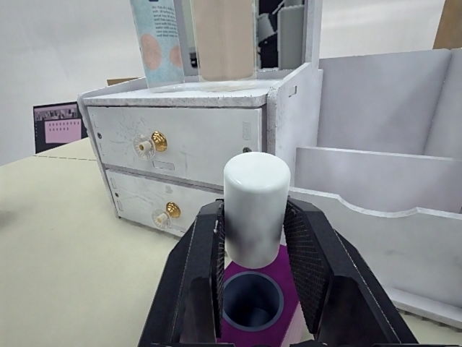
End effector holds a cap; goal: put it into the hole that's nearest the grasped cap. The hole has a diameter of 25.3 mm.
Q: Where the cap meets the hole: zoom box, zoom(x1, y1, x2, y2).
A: zoom(130, 67, 410, 347)
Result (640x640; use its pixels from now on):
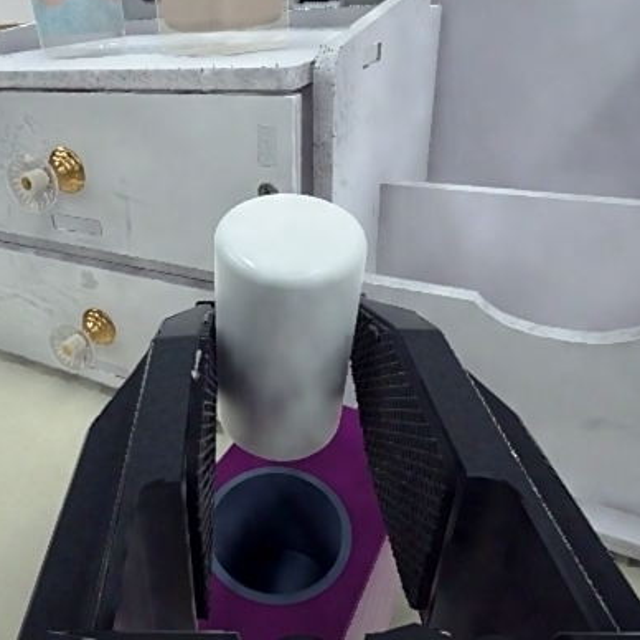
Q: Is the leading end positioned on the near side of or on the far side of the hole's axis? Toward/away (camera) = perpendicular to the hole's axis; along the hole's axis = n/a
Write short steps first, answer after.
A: Leading end at [278, 406], hole at [275, 526]
Gap along the axis ≈ 19.0 mm
Pushed straight in, it lands at [281, 475]
Its miss has a component of 50.9 px to the far side
Scale that way ≈ 4.28 px/mm
Offset = 50.9 / 4.28 = 11.9 mm
Answer: Far side
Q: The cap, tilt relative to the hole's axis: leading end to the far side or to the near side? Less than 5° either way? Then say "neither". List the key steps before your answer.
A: Leading end at [278, 406]
30 mm back along its center line: [286, 291]
If it were straight, that would be at [272, 271]
The difference has a component of 16.8 px to the near side
At about 2.91 px/mm, that's 16.8 / 2.91 = 5.8 mm
Its back end leans asin(5.8 / 30) = 11° that way, so its leading end points to the far side
Answer: Far side
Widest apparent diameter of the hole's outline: 133 px
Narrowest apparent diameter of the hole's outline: 121 px
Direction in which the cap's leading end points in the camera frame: [0.01, 0.81, 0.59]
